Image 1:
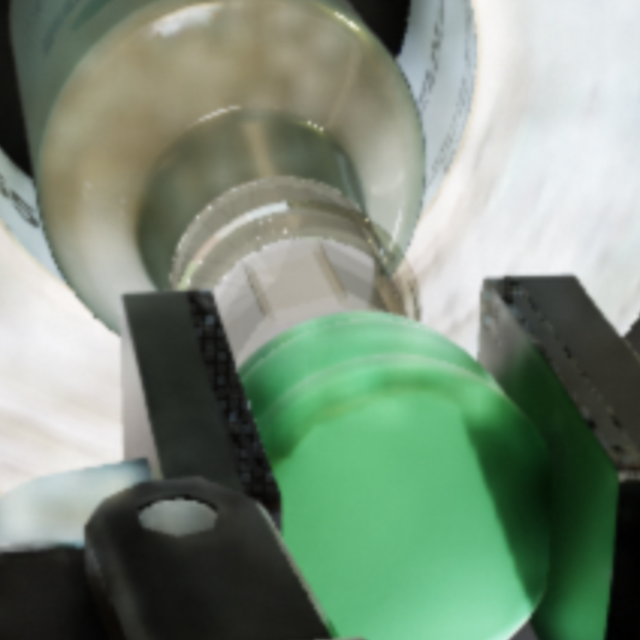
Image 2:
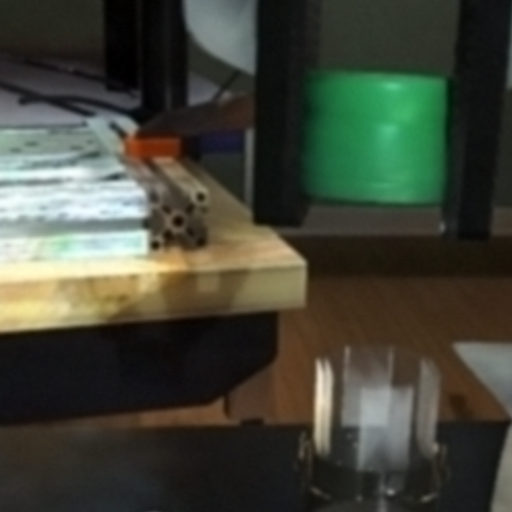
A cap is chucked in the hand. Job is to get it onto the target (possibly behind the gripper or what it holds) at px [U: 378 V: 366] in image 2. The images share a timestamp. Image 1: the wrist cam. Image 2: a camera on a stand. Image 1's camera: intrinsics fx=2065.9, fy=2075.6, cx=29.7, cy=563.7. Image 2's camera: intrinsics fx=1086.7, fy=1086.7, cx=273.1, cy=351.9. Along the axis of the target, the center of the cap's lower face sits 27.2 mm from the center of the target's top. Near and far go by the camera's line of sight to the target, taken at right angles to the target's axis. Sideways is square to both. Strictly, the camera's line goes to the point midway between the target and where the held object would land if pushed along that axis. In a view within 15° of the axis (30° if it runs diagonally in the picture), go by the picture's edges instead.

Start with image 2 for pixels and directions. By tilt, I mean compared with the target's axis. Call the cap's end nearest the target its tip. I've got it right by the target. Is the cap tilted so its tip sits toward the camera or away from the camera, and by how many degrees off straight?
Tip toward the camera, 6°

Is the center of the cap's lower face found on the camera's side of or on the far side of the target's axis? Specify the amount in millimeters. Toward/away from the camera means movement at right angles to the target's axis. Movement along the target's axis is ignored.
6 mm to the far side

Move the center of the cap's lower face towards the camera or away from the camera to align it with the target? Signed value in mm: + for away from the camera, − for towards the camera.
-6

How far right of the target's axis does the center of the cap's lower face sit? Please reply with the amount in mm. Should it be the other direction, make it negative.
-3
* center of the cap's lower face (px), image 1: (350, 460)
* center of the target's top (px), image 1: (326, 394)
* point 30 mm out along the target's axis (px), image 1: (390, 538)
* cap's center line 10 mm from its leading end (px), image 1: (376, 500)
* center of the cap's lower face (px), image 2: (372, 193)
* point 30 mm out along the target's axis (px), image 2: (390, 185)
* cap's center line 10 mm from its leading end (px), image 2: (377, 130)
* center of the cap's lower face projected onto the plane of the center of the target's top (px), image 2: (363, 351)
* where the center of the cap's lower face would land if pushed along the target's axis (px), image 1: (296, 337)

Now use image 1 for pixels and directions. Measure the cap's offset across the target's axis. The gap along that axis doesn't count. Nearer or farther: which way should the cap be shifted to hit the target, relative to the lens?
Farther

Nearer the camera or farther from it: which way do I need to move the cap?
Farther from it.
